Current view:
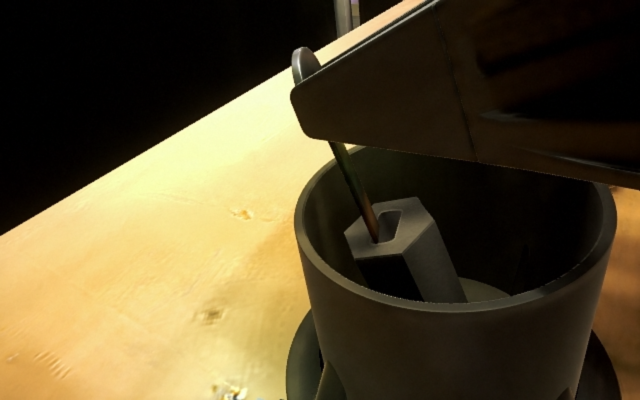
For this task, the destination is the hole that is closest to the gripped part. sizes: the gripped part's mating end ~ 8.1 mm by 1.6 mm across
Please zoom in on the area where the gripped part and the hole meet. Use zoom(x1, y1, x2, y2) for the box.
zoom(260, 130, 430, 300)
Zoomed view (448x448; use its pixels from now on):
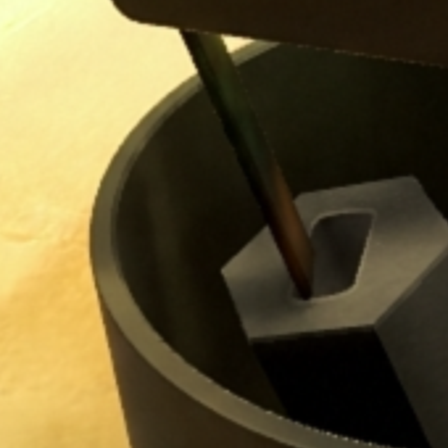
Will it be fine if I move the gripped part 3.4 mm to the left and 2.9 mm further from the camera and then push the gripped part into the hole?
Not yet. That move goes the wrong way. Swing the gripped part's back end 3° to the left, pivoting on its leading end. Turn it 10° clockwise, as seen from its back end. Move the gripped part 3.4 mm to the right and 2.9 mm further from the camera. Then slide it straight in.
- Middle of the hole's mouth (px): x=333, y=253
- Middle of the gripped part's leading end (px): x=309, y=278
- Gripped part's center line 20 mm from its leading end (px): x=245, y=128
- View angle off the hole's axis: 55°
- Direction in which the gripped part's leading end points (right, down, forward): [0.38, 0.77, 0.51]
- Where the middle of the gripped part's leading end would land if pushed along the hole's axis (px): x=311, y=281
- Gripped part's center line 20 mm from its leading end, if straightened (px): x=235, y=129
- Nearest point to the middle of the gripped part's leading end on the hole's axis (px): x=331, y=250
